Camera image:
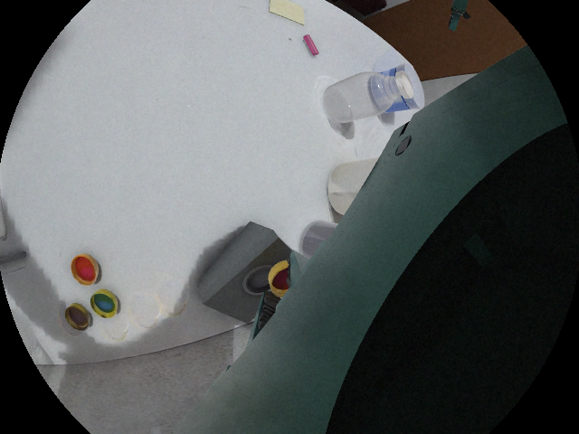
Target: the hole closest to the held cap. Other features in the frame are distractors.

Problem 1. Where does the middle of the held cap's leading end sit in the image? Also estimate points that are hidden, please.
(284, 274)

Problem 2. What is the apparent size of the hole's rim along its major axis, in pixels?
34

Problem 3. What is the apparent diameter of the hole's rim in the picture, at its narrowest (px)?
23

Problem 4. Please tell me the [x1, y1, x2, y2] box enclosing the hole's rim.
[246, 267, 278, 292]

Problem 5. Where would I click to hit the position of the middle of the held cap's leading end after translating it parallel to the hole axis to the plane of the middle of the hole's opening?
(275, 259)

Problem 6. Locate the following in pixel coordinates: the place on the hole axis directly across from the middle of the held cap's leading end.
(270, 296)

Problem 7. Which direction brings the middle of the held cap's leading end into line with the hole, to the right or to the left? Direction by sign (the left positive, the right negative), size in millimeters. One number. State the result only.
17

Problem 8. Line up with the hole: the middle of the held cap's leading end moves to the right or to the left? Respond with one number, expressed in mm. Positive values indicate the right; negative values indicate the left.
-17

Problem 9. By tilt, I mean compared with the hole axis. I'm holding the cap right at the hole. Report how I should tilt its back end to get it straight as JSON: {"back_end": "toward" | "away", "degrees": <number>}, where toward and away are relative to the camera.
{"back_end": "away", "degrees": 11.4}

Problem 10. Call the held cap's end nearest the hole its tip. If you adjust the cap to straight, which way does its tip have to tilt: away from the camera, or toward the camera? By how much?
Toward the camera, 11.4 degrees

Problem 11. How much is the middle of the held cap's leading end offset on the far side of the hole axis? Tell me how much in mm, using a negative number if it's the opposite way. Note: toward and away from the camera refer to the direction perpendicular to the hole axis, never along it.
-14

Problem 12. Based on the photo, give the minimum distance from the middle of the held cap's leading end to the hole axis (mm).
23

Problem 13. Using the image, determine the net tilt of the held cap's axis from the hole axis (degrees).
11.7
